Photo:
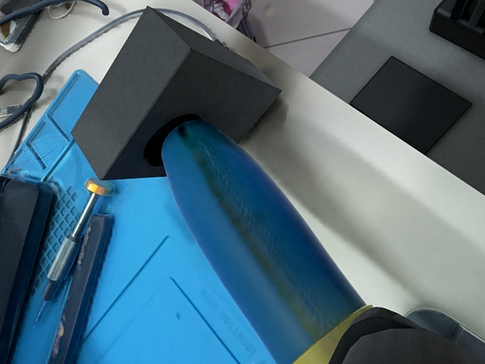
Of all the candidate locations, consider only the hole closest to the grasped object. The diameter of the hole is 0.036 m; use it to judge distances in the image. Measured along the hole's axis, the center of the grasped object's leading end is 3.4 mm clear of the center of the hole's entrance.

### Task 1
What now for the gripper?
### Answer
Swing the grasped object's rear end 3° right and 13° away from the camera, pivoting on its leading end. Move the grasped object 4.6 mm left and 1.8 mm toward the camera. Then guide it straight in.
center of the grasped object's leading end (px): (187, 141)
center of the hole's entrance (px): (175, 141)
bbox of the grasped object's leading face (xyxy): [160, 118, 211, 162]
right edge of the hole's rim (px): (202, 119)
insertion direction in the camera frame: [-0.61, -0.67, 0.43]
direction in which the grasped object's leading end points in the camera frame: [-0.50, -0.60, 0.62]
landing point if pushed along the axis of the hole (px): (183, 137)
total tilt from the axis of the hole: 13°
